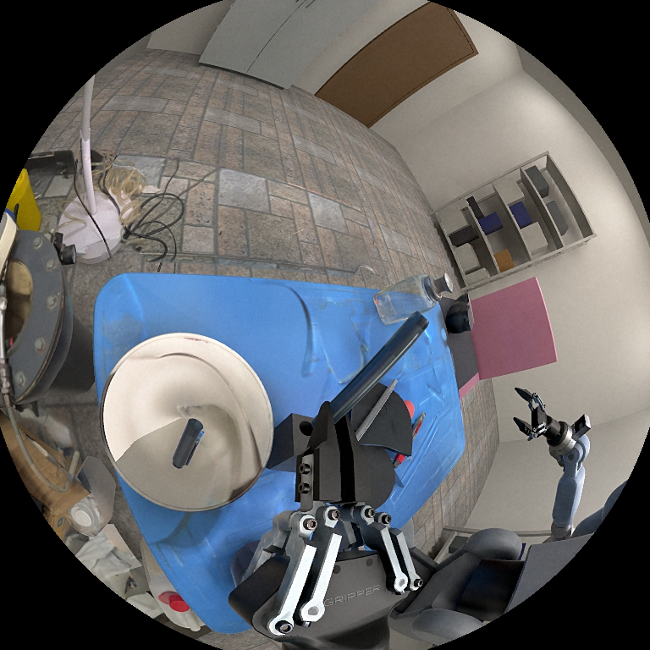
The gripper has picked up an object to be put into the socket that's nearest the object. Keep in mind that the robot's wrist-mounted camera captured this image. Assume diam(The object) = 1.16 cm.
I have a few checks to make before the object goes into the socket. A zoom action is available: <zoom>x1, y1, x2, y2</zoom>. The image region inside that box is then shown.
<zoom>260, 360, 380, 480</zoom>
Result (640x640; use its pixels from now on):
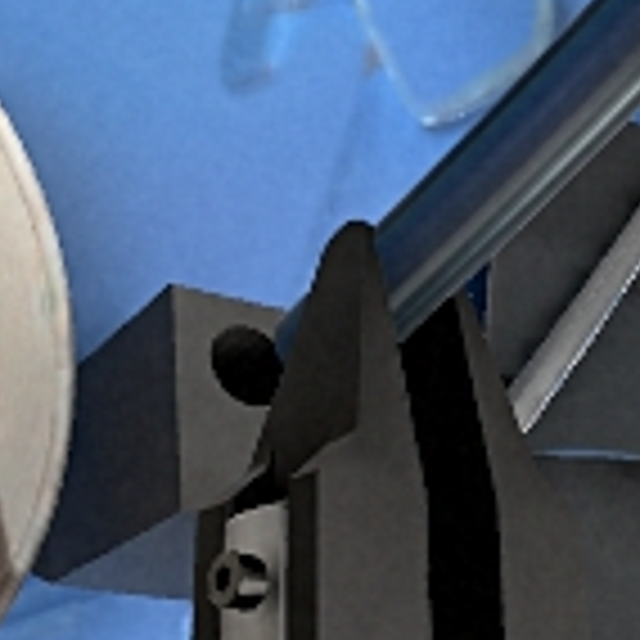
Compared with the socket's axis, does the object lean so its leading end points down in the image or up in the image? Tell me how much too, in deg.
down, 6 deg
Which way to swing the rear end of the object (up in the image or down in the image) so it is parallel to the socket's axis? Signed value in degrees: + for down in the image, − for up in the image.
6
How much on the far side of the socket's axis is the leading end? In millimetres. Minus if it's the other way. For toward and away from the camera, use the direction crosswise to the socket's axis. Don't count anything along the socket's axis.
-14
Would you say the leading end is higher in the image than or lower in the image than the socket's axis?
lower
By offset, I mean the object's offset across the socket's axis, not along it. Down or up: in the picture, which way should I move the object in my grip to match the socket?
up
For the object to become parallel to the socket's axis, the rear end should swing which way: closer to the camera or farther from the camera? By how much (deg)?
closer, 12 deg
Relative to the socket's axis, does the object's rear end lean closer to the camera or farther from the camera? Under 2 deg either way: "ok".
farther
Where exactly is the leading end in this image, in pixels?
[313, 354]
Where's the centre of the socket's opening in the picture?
[249, 365]
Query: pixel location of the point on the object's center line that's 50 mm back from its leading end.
[601, 69]
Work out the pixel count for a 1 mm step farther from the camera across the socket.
5.4
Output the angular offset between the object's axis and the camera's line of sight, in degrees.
54 deg
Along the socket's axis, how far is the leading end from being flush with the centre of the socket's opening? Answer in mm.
28 mm
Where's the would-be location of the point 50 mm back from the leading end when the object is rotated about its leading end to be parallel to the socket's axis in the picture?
[602, 133]
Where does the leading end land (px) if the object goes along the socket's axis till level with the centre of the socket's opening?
[200, 433]
